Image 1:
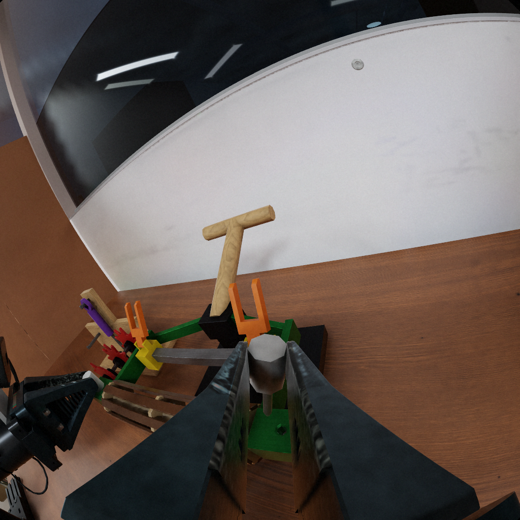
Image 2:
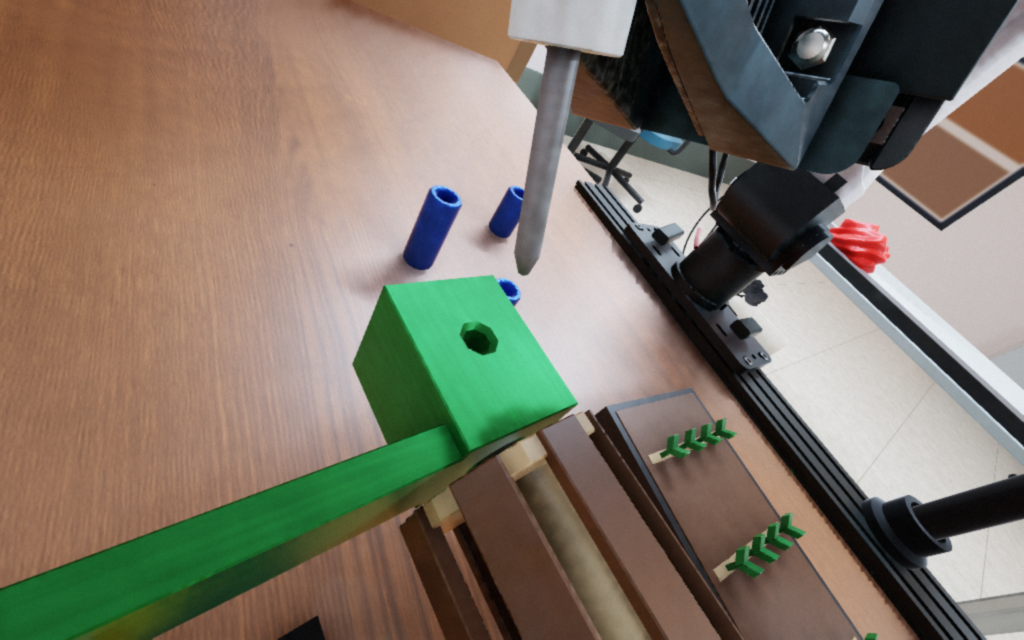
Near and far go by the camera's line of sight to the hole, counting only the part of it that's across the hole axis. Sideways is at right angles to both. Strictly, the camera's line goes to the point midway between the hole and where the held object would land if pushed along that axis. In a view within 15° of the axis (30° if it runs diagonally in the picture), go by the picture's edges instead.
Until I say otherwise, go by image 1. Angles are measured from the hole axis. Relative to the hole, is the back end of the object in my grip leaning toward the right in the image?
Yes
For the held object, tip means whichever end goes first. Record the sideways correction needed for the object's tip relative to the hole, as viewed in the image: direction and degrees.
Right, 23°
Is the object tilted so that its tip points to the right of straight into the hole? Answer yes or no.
no
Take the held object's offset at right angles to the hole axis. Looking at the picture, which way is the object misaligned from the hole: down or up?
Up
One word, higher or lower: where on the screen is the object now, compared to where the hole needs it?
higher
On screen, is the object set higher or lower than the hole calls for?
higher
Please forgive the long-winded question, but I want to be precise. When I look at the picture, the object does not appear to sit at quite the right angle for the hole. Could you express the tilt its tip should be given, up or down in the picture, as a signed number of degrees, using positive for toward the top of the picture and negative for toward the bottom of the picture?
+2°
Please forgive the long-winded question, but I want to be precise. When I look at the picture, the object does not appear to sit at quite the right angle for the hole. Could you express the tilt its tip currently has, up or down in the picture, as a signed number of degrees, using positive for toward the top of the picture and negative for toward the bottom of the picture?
-2°
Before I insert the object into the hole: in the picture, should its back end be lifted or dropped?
Dropped
